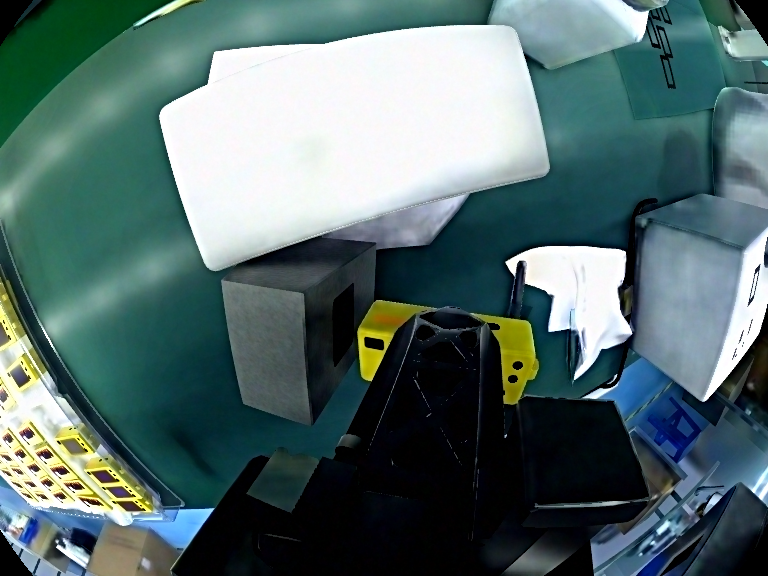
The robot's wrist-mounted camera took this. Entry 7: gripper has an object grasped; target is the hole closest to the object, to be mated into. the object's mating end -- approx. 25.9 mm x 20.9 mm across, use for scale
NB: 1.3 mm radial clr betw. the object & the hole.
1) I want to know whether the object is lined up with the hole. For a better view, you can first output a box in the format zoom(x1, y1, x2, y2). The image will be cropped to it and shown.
zoom(250, 180, 620, 550)
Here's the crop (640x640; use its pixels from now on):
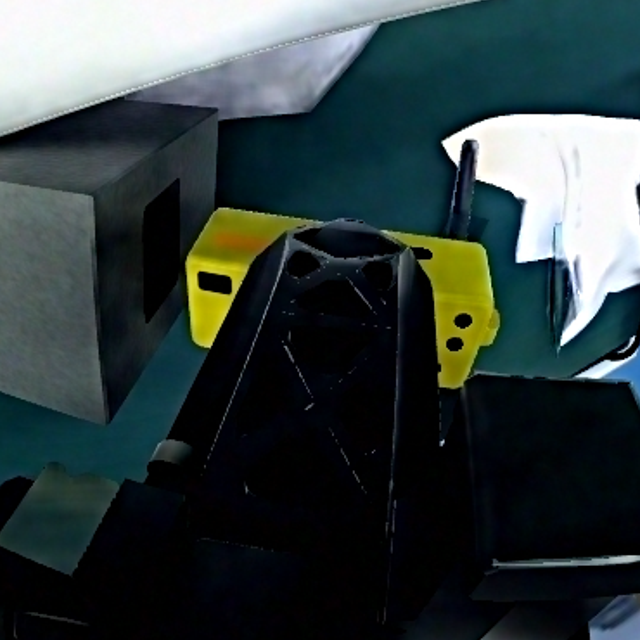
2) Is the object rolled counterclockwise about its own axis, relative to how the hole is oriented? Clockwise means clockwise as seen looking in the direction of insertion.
yes
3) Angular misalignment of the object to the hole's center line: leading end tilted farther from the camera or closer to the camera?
farther
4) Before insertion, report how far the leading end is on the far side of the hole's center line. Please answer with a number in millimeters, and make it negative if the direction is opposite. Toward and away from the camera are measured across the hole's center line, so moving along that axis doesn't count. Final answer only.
-1
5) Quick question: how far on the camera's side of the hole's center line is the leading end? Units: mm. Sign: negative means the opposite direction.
1
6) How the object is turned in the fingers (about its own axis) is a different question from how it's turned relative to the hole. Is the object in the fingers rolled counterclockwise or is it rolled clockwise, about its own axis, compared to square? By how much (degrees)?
counterclockwise, 7 degrees
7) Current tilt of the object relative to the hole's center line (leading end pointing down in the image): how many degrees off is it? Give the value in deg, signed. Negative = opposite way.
-1
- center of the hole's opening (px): [162, 249]
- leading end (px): [202, 275]
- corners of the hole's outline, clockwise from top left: [142, 209], [180, 175], [178, 279], [144, 327]
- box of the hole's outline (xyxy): [142, 175, 180, 327]
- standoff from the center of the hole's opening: 10 mm
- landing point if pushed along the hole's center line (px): [158, 268]
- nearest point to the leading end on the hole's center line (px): [206, 256]
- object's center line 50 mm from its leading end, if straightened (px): [427, 309]
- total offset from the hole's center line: 4 mm
